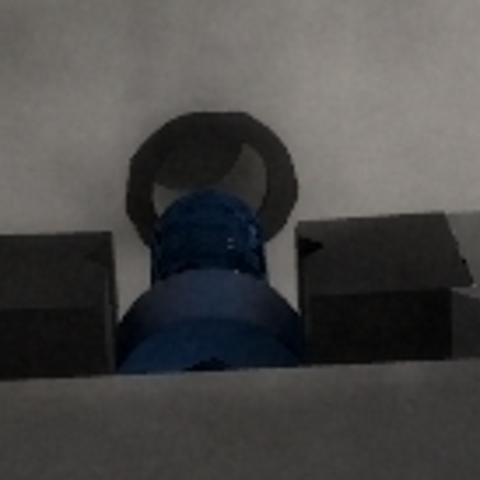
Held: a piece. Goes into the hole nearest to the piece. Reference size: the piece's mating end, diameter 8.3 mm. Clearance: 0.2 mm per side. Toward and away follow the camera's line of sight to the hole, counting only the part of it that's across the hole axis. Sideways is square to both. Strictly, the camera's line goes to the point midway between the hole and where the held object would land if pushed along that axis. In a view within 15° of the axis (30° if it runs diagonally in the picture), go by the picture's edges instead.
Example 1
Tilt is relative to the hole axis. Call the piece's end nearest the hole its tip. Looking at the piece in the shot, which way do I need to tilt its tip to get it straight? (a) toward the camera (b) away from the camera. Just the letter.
a

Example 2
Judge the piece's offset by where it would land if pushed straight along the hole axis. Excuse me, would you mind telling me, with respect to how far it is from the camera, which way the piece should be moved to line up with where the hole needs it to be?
Nearer the camera

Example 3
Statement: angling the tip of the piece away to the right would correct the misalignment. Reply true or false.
false

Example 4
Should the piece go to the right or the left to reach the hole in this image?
The right

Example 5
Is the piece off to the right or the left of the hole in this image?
The left

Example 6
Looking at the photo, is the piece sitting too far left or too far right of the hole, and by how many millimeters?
Too far left, 1.7 mm
